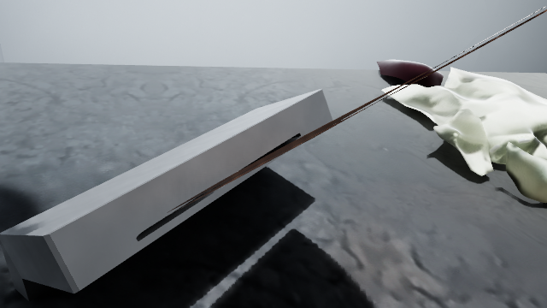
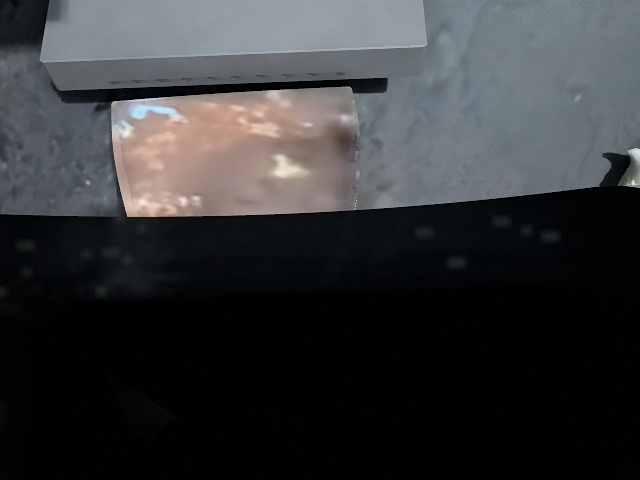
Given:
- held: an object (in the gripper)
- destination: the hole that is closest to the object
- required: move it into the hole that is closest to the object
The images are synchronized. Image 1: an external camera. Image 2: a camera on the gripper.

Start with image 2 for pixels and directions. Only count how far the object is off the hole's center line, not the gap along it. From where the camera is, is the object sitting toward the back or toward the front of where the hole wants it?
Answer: front
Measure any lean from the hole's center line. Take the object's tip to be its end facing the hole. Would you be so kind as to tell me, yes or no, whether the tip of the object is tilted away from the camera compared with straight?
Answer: Yes
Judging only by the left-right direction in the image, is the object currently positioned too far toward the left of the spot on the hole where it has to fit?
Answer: No
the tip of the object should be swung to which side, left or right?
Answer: right
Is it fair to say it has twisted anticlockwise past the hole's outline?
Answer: No
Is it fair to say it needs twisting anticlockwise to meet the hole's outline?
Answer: Yes
